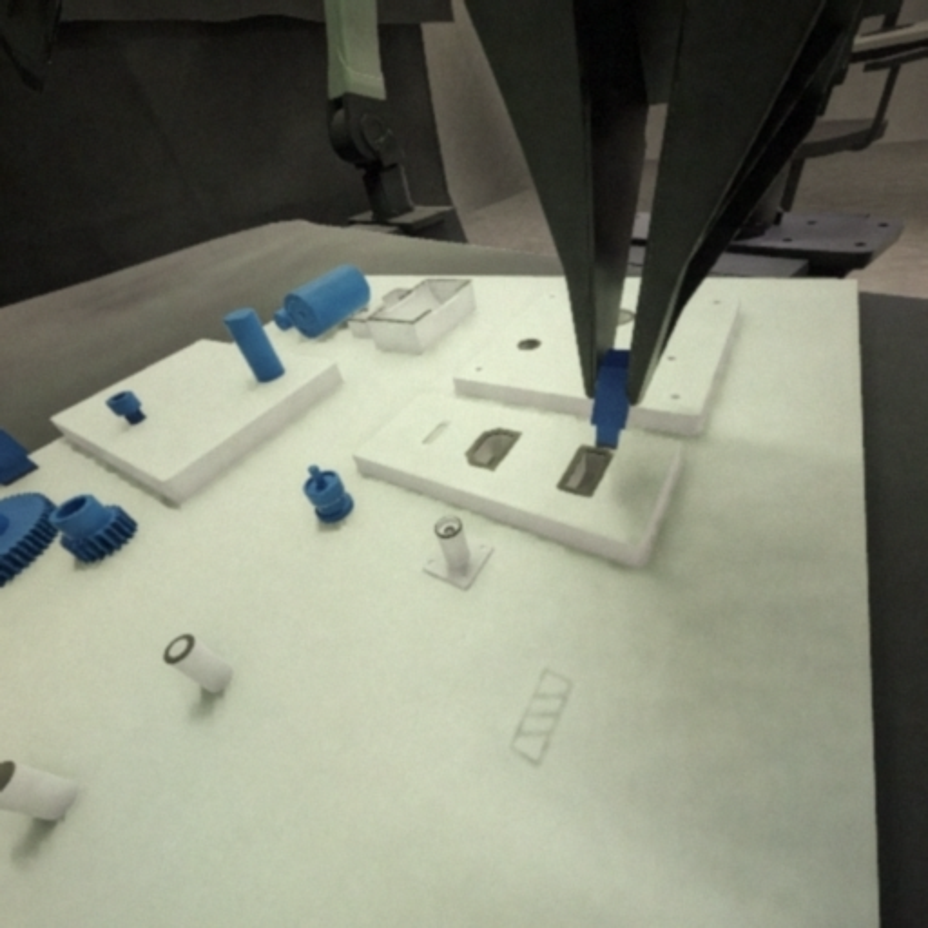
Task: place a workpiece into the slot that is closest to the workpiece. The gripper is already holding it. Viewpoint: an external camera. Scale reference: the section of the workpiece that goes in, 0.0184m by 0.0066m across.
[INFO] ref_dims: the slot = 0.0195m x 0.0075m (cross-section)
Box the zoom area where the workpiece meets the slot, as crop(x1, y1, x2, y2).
crop(500, 300, 710, 510)
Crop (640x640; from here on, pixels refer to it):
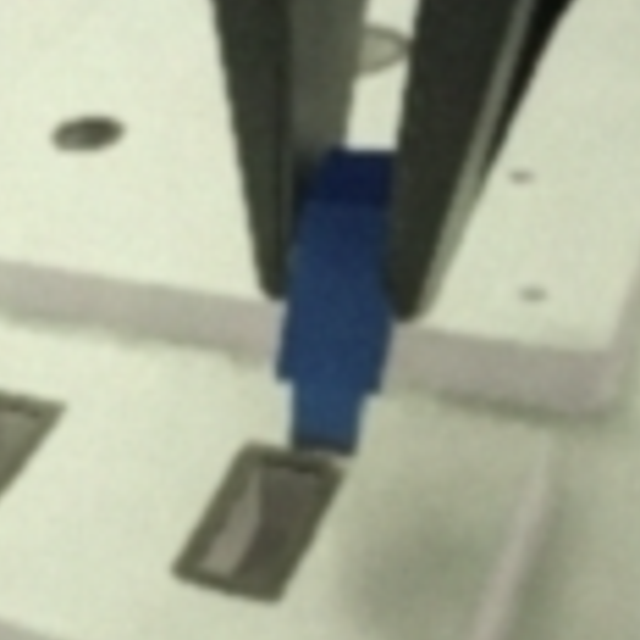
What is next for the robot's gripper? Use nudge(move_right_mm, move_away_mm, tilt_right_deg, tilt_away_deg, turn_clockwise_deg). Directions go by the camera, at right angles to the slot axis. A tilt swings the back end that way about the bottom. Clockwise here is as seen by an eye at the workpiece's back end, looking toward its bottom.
nudge(-7.4, -4.0, -3, 2, 9)
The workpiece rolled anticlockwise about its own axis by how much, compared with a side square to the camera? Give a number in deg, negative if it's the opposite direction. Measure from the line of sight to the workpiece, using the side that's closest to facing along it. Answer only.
-5
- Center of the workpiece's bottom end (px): (336, 395)
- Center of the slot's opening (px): (261, 517)
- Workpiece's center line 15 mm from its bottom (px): (350, 275)
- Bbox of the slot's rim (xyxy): [195, 456, 323, 585]
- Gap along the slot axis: 14.0 mm
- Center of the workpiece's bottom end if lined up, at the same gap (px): (261, 418)
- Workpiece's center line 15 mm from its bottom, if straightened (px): (343, 271)
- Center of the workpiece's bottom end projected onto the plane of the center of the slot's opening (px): (331, 495)
